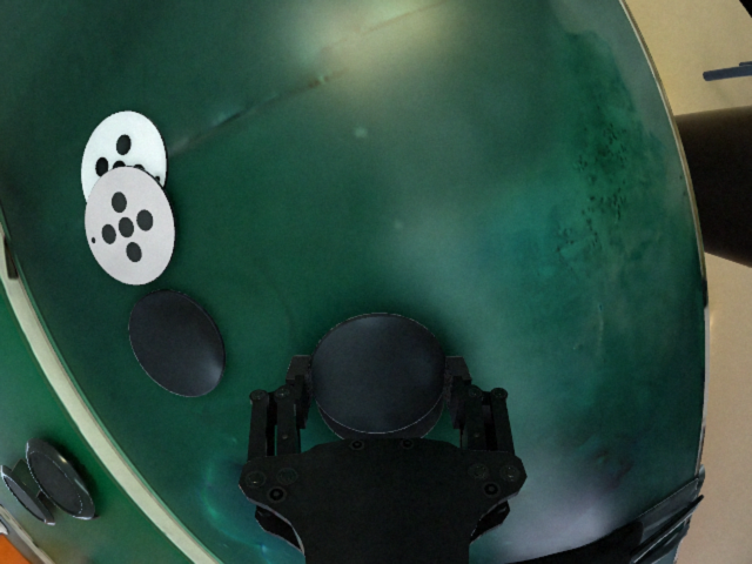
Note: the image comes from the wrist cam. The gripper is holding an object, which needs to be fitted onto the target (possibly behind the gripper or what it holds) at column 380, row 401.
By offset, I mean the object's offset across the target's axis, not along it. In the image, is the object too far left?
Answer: Yes
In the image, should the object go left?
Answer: No
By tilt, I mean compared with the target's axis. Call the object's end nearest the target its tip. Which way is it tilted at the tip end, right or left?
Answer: left
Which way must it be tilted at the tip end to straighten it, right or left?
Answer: right
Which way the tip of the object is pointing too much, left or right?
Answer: It points too much to the left.
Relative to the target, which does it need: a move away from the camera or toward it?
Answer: away
